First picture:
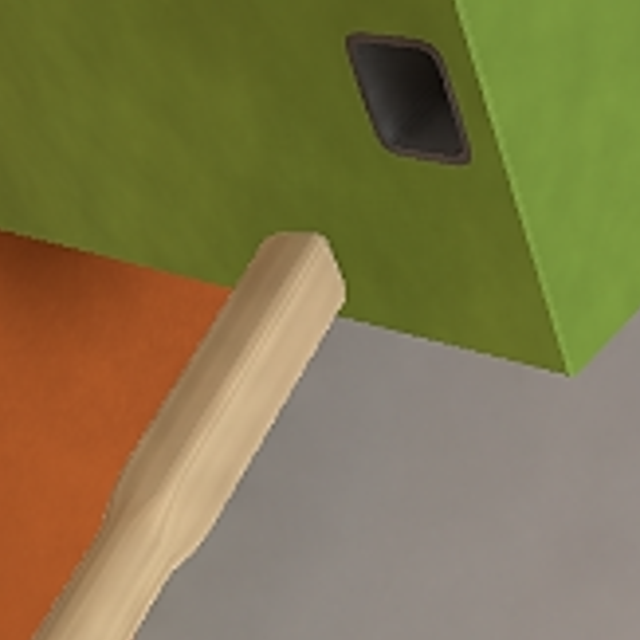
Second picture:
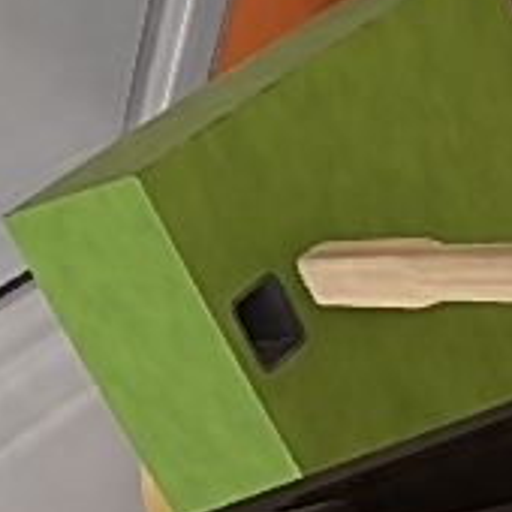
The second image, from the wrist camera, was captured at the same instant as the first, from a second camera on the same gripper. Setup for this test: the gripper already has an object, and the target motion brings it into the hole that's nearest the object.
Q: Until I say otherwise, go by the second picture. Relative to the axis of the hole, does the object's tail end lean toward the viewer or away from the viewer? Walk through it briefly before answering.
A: If it were straight, the object would be seen about 41° from end-on
It's seen about 26° from end-on
Its tail end leans 41 - 26 = 15° toward the viewer, so its leading end points away from the viewer
=> toward
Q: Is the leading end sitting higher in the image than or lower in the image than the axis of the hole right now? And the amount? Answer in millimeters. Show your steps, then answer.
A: Leading end at (319,273), hole at (269,322)
Gap along the axis ≈ 13.5 mm
Pushed straight in, it lands at (255,284)
Its miss has a component of 39.3 px toward the top of the picture
Scale that way ≈ 7.27 px/mm
Offset = 39.3 / 7.27 = 5.4 mm
=> higher, 5.4 mm
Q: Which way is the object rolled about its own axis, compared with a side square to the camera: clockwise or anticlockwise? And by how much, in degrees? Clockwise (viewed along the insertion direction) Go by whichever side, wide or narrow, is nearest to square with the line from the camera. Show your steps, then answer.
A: Across its leading end, its midline runs from (306,249) to (331,296)
Square to the camera, that would run from (319,246) to (319,300)
So it's rolled about 30° anticlockwise
=> anticlockwise, 30 degrees
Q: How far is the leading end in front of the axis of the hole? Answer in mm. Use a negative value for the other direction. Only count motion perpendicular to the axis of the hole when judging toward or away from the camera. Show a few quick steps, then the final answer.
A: The second picture: leading end at (319,273), hole at (269,322)
The first picture: leading end at (310,260), hole at (408,99)
Let g be the gap along the axis, d the offset away from the second picture's camera, and s the offset downward in the second picture
s ≈ -5.4 mm
In the second picture it looks 7.4 mm out along the axis: 0.63 g + 0.78 d + 0.02 s = 7.4
In the first picture it looks 3.8 mm across the axis (down is positive): -0.88 d - 0.48 s = 3.8
Solving: g = 13.6 mm, d = -1.4 mm
=> +1.4
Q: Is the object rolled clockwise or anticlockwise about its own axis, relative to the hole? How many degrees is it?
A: clockwise, 1 degree
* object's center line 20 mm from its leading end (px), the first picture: (201,441)
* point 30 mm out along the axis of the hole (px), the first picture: (156,343)
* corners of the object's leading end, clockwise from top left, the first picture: (265,226), (327,224), (355,293), (294,293)
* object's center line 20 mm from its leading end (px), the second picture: (393,272)
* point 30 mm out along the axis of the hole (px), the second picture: (421,300)
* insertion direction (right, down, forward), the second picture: [-0.77, 0.10, 0.63]
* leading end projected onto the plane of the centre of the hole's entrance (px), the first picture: (417,154)
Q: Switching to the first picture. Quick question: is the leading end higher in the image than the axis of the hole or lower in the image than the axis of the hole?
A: lower
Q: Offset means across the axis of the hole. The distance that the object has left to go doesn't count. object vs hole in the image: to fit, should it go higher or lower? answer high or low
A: high
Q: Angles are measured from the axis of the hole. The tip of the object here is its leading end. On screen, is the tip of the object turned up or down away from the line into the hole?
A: up
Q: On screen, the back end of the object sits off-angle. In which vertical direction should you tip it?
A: Up
